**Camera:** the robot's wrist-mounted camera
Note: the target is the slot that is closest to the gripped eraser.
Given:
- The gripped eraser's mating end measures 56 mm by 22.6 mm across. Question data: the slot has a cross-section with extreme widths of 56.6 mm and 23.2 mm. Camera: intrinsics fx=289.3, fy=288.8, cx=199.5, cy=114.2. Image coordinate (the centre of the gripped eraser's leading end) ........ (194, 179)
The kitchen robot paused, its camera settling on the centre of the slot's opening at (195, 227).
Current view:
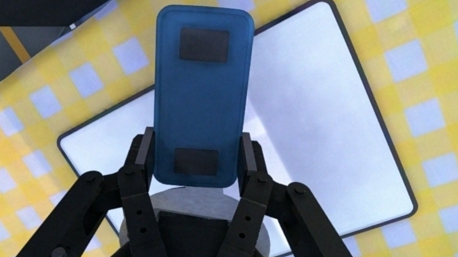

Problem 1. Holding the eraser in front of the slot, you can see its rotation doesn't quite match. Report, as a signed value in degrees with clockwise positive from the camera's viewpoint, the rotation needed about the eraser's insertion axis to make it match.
+7.7 degrees

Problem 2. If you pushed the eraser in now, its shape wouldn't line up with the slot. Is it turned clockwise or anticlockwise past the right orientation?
It's turned anticlockwise past it.

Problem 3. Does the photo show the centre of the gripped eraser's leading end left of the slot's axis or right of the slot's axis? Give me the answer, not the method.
left

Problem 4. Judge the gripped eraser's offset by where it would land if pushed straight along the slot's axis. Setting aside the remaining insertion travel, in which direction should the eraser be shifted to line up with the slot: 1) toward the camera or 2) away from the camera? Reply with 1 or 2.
1

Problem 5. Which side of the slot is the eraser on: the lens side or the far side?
the far side

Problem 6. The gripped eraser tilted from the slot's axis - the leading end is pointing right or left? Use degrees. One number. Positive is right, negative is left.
1.0

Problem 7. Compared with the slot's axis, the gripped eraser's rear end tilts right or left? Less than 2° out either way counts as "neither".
neither

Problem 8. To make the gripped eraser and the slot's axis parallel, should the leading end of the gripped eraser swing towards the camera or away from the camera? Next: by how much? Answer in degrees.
away, 1.5°

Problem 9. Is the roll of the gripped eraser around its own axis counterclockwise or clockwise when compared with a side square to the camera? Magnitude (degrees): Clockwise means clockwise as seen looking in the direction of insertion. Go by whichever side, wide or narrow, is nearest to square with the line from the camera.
counterclockwise, 0.7°
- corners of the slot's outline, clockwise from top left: (159, 210), (238, 223), (237, 247), (149, 232)
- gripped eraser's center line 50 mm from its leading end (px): (199, 110)
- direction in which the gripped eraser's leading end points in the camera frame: [-0.07, 0.96, 0.28]
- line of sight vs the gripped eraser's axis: 61.3°
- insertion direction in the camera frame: [-0.09, 0.95, 0.30]
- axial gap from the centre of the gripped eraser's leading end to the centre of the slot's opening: 25 mm
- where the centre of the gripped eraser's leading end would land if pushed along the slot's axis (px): (191, 210)
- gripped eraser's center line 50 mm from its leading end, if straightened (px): (200, 111)
